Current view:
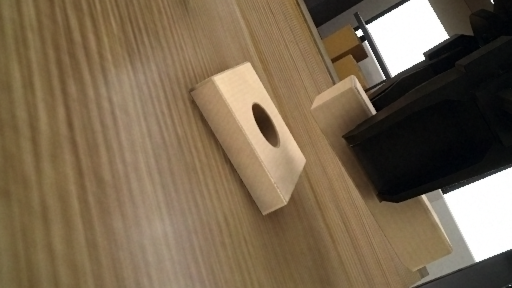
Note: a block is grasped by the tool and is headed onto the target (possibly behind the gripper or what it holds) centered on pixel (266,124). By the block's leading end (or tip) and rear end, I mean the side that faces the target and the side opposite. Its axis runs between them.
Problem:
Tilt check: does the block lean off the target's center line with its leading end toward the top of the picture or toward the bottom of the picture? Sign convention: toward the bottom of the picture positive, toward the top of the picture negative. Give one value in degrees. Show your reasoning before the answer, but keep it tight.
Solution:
Leading end at (357, 181)
10 mm back along its center line: (384, 166)
If it were straight, that would be at (385, 168)
The difference has a component of 1.9 px toward the top of the picture
At about 3.07 px/mm, that's 1.9 / 3.07 = 0.6 mm
Its rear end leans asin(0.6 / 10) = 3° that way, so its leading end points toward the bottom of the picture
Final answer: 3

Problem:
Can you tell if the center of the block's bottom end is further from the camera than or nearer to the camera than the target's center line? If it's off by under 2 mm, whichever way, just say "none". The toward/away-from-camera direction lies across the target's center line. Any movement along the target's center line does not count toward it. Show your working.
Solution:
Leading end at (357, 181), target at (266, 124)
Gap along the axis ≈ 19.0 mm
Pushed straight on, it lands at (308, 203)
Its miss has a component of 2.7 px further from the camera
Scale that way ≈ 0.89 px/mm
Offset = 2.7 / 0.89 = 3.0 mm
Final answer: Further

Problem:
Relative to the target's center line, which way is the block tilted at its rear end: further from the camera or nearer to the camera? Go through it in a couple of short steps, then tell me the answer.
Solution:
If it were straight, the block would be seen about 79° from end-on
It's seen about 83° from end-on
Its rear end leans 83 - 79 = 4° further from the camera, so its leading end points nearer to the camera
Final answer: Further

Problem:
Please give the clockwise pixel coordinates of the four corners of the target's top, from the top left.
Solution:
(210, 75), (248, 59), (307, 161), (288, 206)

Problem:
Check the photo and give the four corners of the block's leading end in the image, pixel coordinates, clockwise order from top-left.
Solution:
(312, 98), (398, 236), (409, 276), (306, 112)
